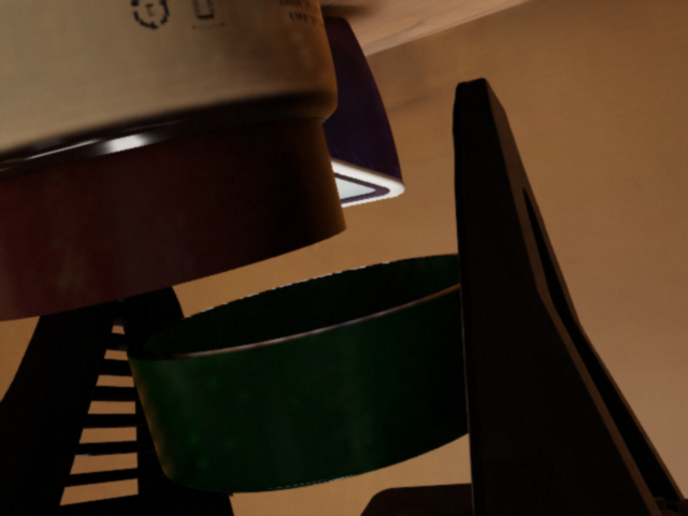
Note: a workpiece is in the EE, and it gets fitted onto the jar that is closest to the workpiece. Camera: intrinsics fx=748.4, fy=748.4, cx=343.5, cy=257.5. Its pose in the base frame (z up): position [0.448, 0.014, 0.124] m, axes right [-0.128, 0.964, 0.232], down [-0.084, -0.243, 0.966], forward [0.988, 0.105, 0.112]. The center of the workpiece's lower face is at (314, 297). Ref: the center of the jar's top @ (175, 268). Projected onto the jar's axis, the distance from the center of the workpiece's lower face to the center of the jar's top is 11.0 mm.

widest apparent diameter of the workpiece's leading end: 387 px
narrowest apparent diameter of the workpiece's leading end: 54 px
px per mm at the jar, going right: 6.1
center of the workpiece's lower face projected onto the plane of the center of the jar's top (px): (299, 236)
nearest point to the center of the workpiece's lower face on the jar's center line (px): (192, 331)
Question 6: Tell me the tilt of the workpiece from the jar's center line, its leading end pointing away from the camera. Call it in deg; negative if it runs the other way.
+1
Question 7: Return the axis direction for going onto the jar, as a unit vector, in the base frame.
[0.00, 0.00, -1.00]
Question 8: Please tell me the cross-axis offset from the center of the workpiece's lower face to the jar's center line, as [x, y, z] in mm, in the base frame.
[-2.0, -21.5, 0.0]
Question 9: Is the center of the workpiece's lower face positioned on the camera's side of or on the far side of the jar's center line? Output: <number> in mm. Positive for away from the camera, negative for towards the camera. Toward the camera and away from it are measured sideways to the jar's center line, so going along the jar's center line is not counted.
+1
